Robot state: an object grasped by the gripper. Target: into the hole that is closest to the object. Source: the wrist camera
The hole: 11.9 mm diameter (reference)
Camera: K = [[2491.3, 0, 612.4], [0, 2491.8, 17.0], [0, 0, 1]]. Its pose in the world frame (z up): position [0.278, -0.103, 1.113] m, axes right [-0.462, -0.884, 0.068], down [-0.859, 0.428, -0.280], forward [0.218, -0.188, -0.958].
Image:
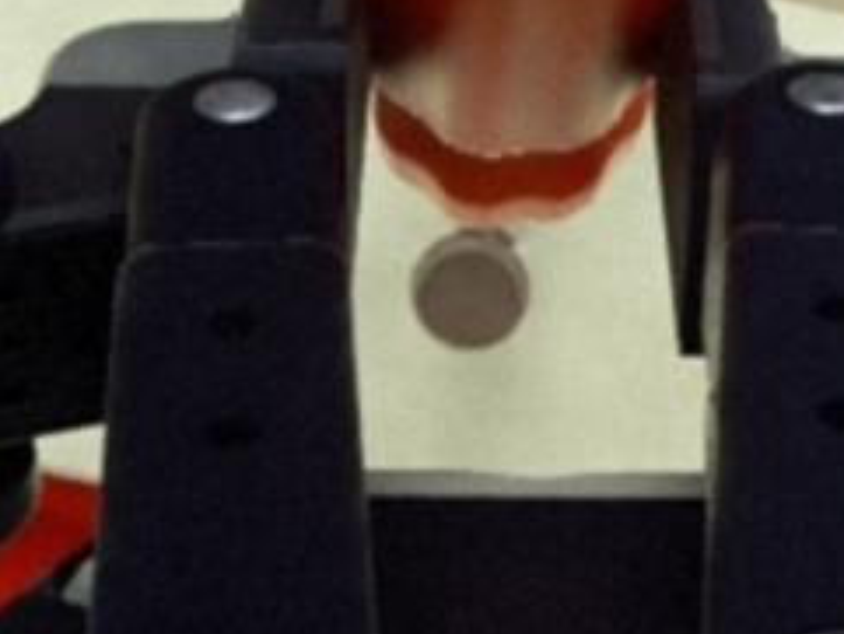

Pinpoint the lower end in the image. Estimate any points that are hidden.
(493, 222)
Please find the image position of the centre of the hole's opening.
(469, 290)
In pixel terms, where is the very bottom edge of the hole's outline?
(468, 345)
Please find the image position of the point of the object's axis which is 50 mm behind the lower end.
(506, 101)
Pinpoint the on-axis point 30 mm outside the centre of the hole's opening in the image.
(473, 237)
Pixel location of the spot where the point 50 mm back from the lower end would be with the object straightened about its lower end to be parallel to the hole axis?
(506, 111)
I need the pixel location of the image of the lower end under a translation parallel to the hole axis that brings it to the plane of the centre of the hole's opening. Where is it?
(493, 226)
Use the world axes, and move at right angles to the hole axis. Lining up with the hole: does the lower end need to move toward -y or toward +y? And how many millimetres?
+y, 5.5 mm
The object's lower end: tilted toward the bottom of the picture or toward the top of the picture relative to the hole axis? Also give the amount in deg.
Down, 1°
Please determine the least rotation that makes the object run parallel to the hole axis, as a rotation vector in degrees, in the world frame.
[0, -1, 0]
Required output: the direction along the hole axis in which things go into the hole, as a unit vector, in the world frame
[0.00, 0.00, -1.00]
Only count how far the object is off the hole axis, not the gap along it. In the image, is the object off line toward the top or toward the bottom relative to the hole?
Toward the top
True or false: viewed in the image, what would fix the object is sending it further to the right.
False
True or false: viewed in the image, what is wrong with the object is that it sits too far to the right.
True
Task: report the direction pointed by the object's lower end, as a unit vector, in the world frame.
[-0.02, 0.01, -1.00]
